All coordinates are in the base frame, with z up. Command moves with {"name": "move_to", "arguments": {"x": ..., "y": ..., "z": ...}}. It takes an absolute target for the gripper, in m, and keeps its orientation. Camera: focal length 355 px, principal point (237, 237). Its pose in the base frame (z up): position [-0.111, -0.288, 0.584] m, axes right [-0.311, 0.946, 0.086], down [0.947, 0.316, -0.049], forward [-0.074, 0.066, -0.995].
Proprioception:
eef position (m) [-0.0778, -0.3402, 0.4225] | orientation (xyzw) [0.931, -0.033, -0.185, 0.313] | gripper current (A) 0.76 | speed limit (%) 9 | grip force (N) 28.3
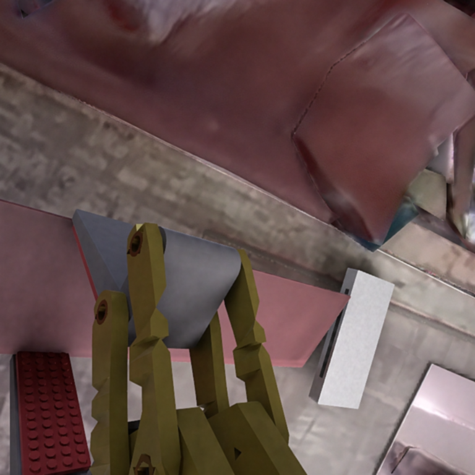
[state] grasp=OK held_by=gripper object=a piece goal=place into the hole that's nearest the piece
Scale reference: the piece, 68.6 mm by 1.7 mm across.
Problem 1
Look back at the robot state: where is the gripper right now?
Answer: [-0.0778, -0.3402, 0.4225]

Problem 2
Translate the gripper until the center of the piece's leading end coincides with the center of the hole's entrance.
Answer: {"name": "move_to", "arguments": {"x": -0.0794, "y": -0.3320, "z": 0.4182}}
